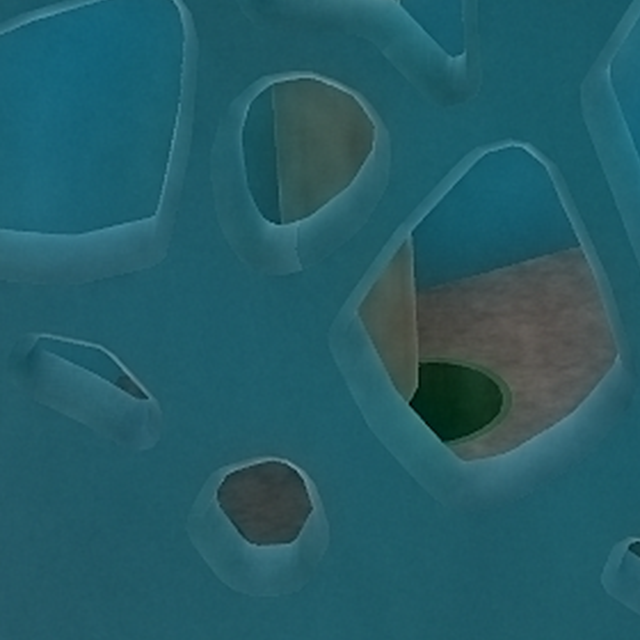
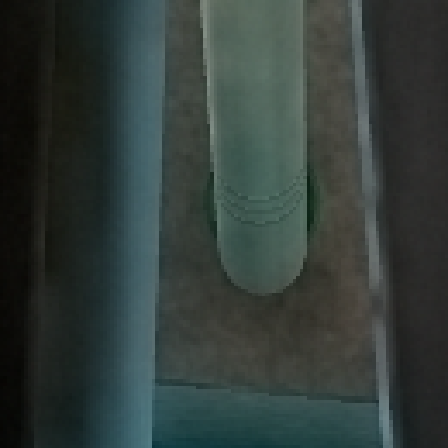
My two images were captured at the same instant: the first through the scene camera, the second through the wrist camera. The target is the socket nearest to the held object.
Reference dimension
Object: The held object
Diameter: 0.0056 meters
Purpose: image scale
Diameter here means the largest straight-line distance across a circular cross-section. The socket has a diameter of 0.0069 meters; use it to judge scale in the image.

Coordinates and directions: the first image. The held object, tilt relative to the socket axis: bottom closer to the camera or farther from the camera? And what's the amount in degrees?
Farther, 0.8°

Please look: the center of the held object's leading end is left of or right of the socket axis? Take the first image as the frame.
Left

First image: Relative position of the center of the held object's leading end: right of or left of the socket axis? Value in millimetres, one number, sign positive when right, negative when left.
-3.1

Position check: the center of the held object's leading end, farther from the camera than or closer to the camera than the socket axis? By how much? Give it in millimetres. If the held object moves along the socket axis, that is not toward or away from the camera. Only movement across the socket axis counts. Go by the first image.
Closer, 1.6 mm
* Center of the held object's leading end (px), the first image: [357, 401]
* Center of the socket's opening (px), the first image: [426, 402]
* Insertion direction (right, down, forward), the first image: [0.03, 0.88, 0.47]
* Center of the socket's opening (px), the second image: [263, 202]
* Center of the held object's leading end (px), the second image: [262, 252]
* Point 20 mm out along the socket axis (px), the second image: [254, 115]
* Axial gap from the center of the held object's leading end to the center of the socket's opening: 1.3 mm
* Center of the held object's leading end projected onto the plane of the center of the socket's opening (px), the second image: [263, 258]
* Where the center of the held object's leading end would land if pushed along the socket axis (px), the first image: [359, 426]

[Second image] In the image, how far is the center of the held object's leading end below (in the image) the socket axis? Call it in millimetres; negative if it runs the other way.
3.5

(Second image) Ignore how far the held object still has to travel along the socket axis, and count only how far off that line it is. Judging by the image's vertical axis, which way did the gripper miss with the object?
Down
